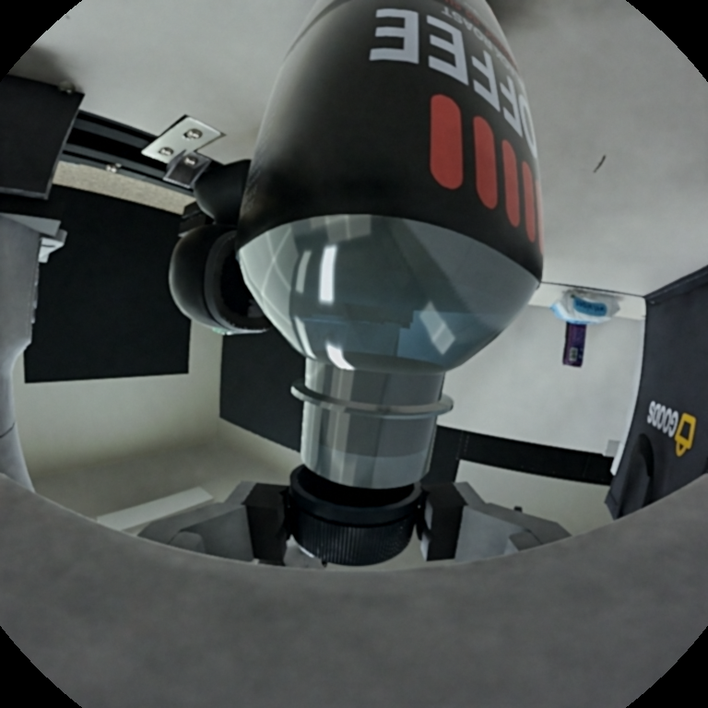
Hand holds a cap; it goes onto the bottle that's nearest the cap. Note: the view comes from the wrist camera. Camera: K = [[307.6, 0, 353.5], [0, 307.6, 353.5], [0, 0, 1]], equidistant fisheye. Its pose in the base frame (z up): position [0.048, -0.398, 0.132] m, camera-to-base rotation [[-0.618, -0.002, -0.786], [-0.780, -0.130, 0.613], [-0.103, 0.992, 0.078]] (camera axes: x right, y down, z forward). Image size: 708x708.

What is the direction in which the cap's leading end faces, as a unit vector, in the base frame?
[-0.04, 0.06, -1.00]
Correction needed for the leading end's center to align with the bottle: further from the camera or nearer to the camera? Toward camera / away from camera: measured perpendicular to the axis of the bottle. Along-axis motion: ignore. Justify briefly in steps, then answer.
Leading end at x=355, y=479, bottle at x=365, y=457
Gap along the axis ≈ 11.7 mm
Pushed straight on, it lands at x=360, y=443
Its miss has a component of 13.1 px further from the camera
Scale that way ≈ 1.38 px/mm
Offset = 13.1 / 1.38 = 9.5 mm
Answer: nearer
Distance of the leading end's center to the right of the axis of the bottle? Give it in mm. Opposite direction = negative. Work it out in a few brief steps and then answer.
Leading end at x=355, y=479, bottle at x=365, y=457
Gap along the axis ≈ 11.7 mm
Pushed straight on, it lands at x=360, y=443
Its miss has a component of 6.8 px to the left
Scale that way ≈ 3.72 px/mm
Offset = 6.8 / 3.72 = 1.8 mm
Answer: -1.8
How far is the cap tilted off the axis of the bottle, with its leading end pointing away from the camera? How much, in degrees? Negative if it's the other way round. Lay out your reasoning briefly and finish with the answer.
Leading end at x=355, y=479
10 mm back along its center line: x=353, y=507
If it were straight, that would be at x=352, y=506
The difference has a component of 1.1 px nearer to the camera
At about 1.71 px/mm, that's 1.1 / 1.71 = 0.6 mm
Its tail end leans asin(0.6 / 10) = 3° that way, so its leading end points further from the camera
Answer: +3
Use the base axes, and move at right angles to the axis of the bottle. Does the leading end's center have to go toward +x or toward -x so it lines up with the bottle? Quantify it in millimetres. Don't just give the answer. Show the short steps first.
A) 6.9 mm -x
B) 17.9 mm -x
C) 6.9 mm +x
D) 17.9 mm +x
Move to the right ≈ 1.8 mm, along [-0.56, -0.83, 0.00]
Move further from the camera ≈ -9.5 mm, along [-0.83, 0.56, 0.00]
x: 1.8 × -0.56 + -9.5 × -0.83 = 6.9 mm
Answer: C
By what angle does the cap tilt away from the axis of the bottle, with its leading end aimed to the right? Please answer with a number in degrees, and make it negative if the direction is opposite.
-2
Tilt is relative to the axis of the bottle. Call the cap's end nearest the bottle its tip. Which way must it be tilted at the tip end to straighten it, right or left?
right
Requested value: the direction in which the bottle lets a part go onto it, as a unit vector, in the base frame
[0.00, 0.00, -1.00]
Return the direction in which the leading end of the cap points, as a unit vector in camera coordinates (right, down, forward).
[0.08, -1.00, -0.01]
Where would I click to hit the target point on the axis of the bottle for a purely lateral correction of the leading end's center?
x=360, y=495
